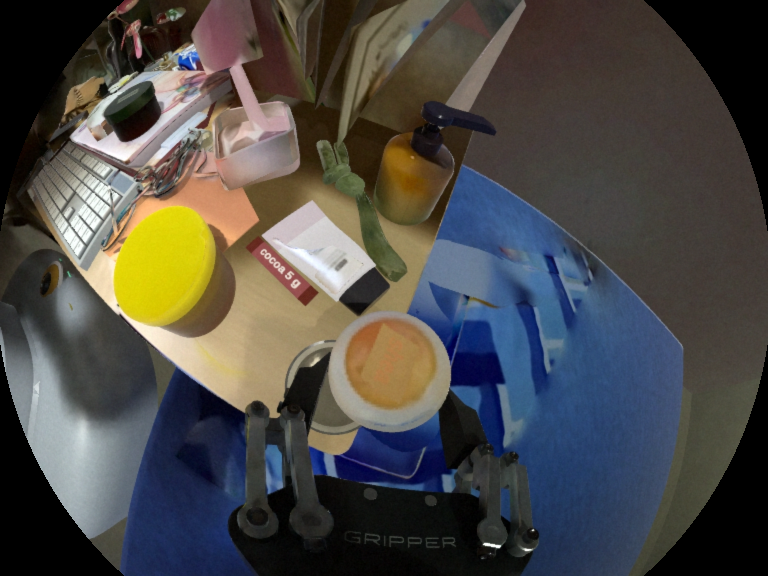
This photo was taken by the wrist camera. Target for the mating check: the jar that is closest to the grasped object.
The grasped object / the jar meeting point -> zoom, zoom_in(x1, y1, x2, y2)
zoom_in(200, 226, 550, 576)
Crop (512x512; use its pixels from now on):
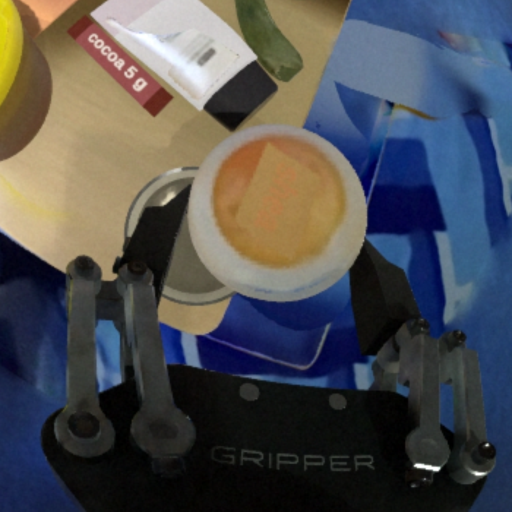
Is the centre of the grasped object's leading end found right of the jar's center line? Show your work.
Leading end at (273, 215), jar at (194, 236)
Gap along the axis ≈ 14.6 mm
Pushed straight on, it lands at (267, 216)
Its miss has a component of 72.4 px right
Scale that way ≈ 2.3 px/mm
Offset = 72.4 / 2.3 = 31.5 mm
Answer: Yes
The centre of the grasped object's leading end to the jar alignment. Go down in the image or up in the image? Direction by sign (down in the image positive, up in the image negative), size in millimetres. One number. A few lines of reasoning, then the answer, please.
Leading end at (273, 215), jar at (194, 236)
Gap along the axis ≈ 14.6 mm
Pushed straight on, it lands at (267, 216)
Its miss has a component of 21.2 px up in the image
Scale that way ≈ 2.27 px/mm
Offset = 21.2 / 2.27 = 9.3 mm
Answer: 9.3
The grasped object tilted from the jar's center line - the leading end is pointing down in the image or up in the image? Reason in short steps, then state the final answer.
Leading end at (273, 215)
10 mm back along its center line: (279, 211)
If it were straight, that would be at (278, 214)
The difference has a component of 3.3 px up in the image
At about 2.59 px/mm, that's 3.3 / 2.59 = 1.3 mm
Its tail end leans asin(1.3 / 10) = 7° that way, so its leading end points down in the image
Answer: Down
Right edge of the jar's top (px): (266, 237)
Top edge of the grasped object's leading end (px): (271, 136)
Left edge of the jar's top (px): (123, 231)
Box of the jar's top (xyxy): [125, 167, 265, 304]
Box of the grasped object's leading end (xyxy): [187, 136, 351, 300]
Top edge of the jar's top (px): (197, 166)
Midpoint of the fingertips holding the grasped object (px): (272, 207)
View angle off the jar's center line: 1°
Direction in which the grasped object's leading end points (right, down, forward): [-0.22, 0.46, 0.86]
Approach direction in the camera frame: [-0.18, 0.35, 0.92]
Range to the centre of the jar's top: 17.2 cm
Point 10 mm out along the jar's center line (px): (194, 236)
